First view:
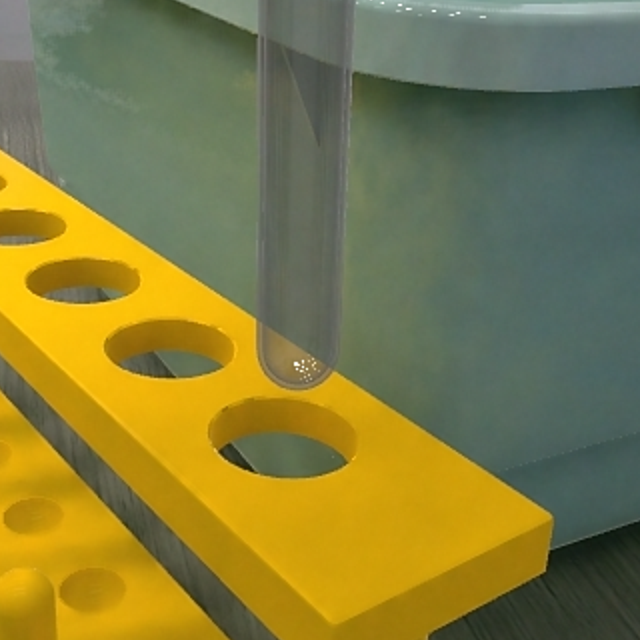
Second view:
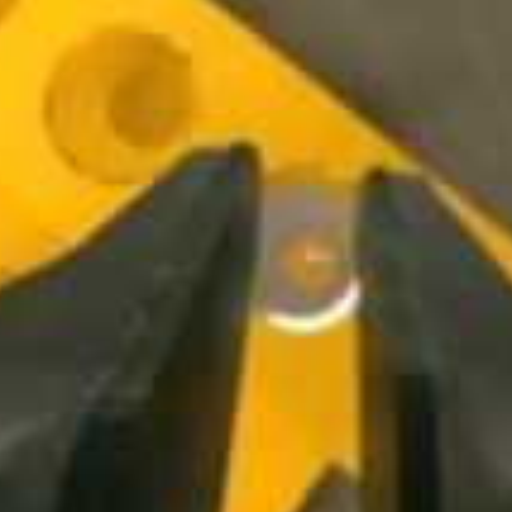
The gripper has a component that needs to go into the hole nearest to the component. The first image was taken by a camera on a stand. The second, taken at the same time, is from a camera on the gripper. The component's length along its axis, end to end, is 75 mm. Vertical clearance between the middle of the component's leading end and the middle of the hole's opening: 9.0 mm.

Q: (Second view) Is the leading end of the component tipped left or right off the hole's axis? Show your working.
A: Leading end at [313, 260]
50 mm back along its center line: [307, 258]
If it were straight, that would be at [343, 302]
The difference has a component of 36.4 px left
At about 9.64 px/mm, that's 36.4 / 9.64 = 3.8 mm
Its tail end leans asin(3.8 / 50) = 4° that way, so its leading end points right
Final answer: right
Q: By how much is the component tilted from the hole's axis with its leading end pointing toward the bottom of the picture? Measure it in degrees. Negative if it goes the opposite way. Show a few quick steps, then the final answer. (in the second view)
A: Leading end at [313, 260]
50 mm back along its center line: [307, 258]
If it were straight, that would be at [343, 302]
The difference has a component of 44.1 px toward the top of the picture
At about 10.15 px/mm, that's 44.1 / 10.15 = 4.3 mm
Its tail end leans asin(4.3 / 50) = 5° that way, so its leading end points toward the bottom of the picture
Final answer: +5
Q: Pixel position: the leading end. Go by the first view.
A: [297, 387]
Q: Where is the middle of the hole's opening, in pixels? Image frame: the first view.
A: [284, 434]
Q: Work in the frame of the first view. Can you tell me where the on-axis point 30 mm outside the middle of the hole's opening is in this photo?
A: [300, 242]
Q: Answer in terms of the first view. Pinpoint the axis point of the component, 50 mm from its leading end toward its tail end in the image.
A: [306, 11]
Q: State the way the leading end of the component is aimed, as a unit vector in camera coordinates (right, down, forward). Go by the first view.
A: [0.00, 0.93, 0.37]
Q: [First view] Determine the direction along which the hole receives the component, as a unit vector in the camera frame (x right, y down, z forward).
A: [-0.05, 0.88, 0.47]
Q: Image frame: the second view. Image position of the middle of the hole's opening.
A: [298, 244]
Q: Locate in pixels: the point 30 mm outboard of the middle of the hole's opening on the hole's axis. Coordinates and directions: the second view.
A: [311, 263]
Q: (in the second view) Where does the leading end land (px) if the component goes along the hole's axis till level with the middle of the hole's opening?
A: [309, 254]
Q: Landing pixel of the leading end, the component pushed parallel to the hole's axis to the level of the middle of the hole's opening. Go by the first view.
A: [292, 441]
